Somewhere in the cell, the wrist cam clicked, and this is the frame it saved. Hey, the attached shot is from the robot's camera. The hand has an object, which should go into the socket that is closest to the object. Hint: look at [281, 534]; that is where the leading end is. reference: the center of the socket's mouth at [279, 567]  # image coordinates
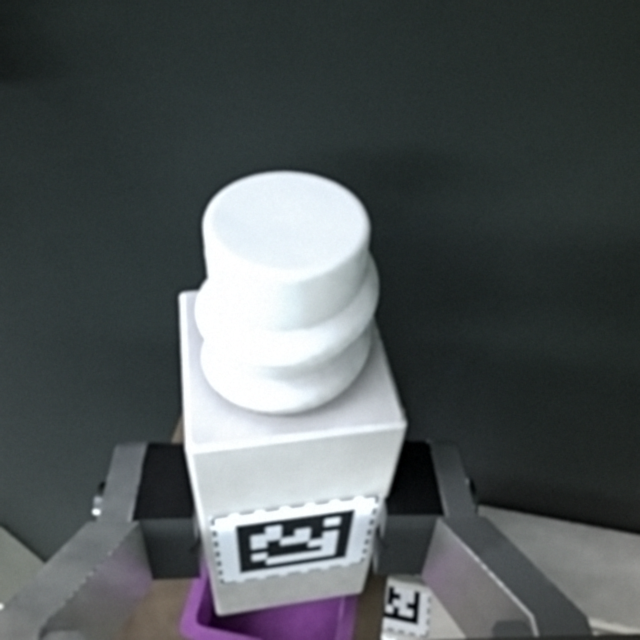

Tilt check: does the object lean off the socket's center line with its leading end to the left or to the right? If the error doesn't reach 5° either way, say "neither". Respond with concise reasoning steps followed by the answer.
Leading end at [281, 534]
50 mm back along its center line: [284, 401]
If it were straight, that would be at [285, 409]
The difference has a component of 1.6 px to the left
At about 6.18 px/mm, that's 1.6 / 6.18 = 0.3 mm
Its rear end leans asin(0.3 / 50) = 0° that way
Answer: neither
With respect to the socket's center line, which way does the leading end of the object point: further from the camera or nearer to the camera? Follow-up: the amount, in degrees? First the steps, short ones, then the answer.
Leading end at [281, 534]
50 mm back along its center line: [284, 401]
If it were straight, that would be at [285, 409]
The difference has a component of 8.3 px further from the camera
At about 5.2 px/mm, that's 8.3 / 5.2 = 1.6 mm
Its rear end leans asin(1.6 / 50) = 2° that way, so its leading end points nearer to the camera
Answer: 2° nearer
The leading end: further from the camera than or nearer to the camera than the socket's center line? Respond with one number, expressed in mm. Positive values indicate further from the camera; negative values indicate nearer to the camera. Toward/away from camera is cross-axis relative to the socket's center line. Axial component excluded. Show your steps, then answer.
Leading end at [281, 534], socket at [279, 567]
Gap along the axis ≈ 19.2 mm
Pushed straight in, it lands at [280, 566]
Its miss has a component of 0.9 px further from the camera
Scale that way ≈ 4.16 px/mm
Offset = 0.9 / 4.16 = 0.2 mm
Answer: 0.2
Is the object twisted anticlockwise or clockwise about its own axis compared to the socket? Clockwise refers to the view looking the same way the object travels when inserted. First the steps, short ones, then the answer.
Across its leading end, its midline runs from [212, 544] to [348, 525]
Matched to the socket, that would run from [215, 521] to [348, 547]
So it's rolled about 20° anticlockwise
Answer: Anticlockwise
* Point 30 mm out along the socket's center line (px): [281, 514]
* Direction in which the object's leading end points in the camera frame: [-0.05, 0.68, 0.73]
